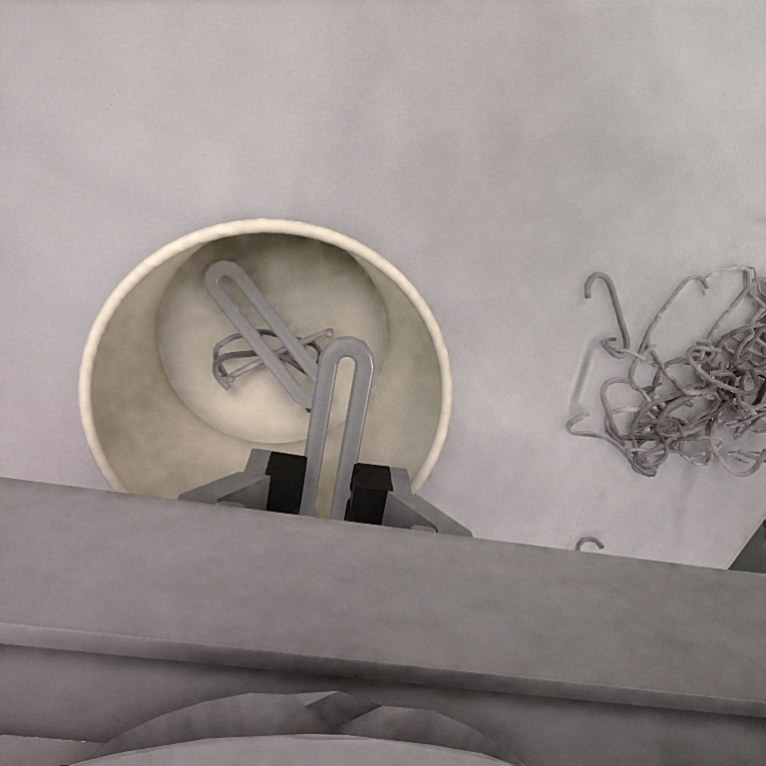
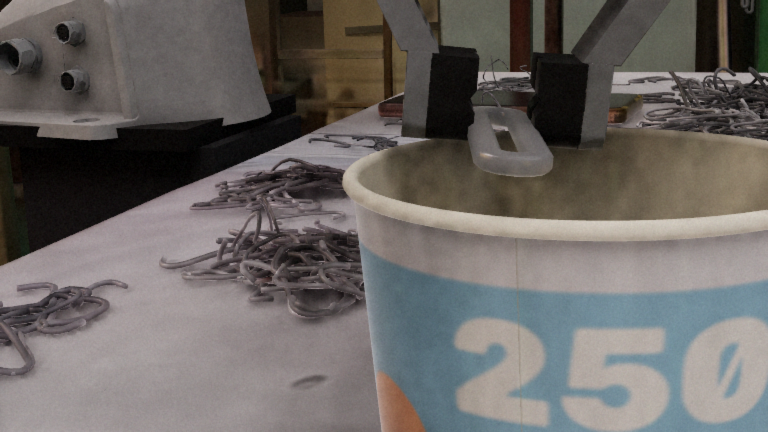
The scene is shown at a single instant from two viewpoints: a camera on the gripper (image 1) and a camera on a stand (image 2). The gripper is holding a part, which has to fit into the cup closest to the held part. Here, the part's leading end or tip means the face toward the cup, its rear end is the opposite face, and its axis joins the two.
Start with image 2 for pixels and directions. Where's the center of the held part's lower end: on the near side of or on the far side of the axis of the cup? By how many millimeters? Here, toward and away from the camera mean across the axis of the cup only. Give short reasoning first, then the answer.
Image 2: leading end at [503, 146], cup at [590, 165]
Image 1: leading end at [333, 443], cup at [274, 409]
Let g be the gap along the axis, d the offset away from image 2's camera, and s the offset to the right in image 2
s ≈ -16.9 mm
In image 2 it looks 3.7 mm out along the axis: 0.98 g + 0.19 d + 0.01 s = 3.7
In image 1 it looks 8.9 mm out along the axis: 0.38 g + 0.9 d - 0.19 s = 8.9
Solving: g = 3.0 mm, d = 5.1 mm
Final answer: 5.1 mm to the far side
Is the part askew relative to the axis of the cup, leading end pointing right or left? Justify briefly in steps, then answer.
Leading end at [503, 146]
10 mm back along its center line: [508, 96]
If it were straight, that would be at [502, 96]
The difference has a component of 5.1 px right
At about 5.12 px/mm, that's 5.1 / 5.12 = 1.0 mm
Its rear end leans asin(1.0 / 10) = 6° that way, so its leading end points left
Final answer: left
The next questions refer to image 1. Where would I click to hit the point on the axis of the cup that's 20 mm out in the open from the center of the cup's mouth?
[273, 442]
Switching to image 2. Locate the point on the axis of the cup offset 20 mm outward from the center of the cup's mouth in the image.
[591, 61]
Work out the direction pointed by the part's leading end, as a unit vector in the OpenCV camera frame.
[-0.07, 0.97, 0.24]
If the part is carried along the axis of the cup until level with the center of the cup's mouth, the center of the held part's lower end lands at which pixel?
[503, 161]
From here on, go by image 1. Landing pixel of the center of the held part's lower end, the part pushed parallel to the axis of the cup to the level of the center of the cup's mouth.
[332, 439]
